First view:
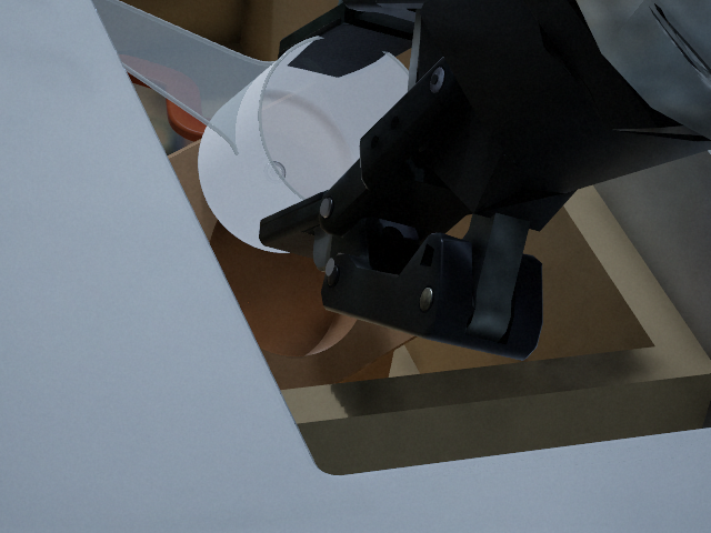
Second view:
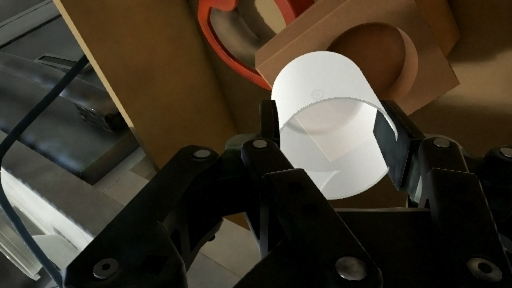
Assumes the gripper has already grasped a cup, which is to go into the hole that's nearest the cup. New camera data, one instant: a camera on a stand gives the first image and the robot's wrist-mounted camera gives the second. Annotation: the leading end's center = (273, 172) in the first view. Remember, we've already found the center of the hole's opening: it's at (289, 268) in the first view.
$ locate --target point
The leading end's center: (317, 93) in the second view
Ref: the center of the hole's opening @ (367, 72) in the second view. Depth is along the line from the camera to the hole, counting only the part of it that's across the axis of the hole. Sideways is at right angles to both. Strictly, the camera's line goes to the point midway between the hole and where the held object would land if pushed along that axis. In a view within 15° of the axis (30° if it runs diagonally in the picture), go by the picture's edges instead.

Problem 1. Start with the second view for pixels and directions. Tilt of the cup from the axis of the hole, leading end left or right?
right

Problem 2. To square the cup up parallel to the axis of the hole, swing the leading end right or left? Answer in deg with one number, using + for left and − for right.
2.6

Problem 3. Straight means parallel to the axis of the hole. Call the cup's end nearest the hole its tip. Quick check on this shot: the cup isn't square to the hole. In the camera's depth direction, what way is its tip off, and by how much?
Toward the camera, 3.5°

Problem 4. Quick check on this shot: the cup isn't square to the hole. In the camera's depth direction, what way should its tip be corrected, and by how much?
Away from the camera, 3.5°
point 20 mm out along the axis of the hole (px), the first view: (323, 253)
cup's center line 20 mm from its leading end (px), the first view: (302, 153)
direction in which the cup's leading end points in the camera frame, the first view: [-0.40, 0.21, 0.89]
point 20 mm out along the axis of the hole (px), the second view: (379, 88)
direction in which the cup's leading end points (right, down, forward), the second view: [0.00, -0.57, 0.82]
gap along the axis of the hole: 4 mm
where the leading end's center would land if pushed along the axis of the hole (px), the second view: (316, 90)
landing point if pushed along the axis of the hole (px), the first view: (267, 176)
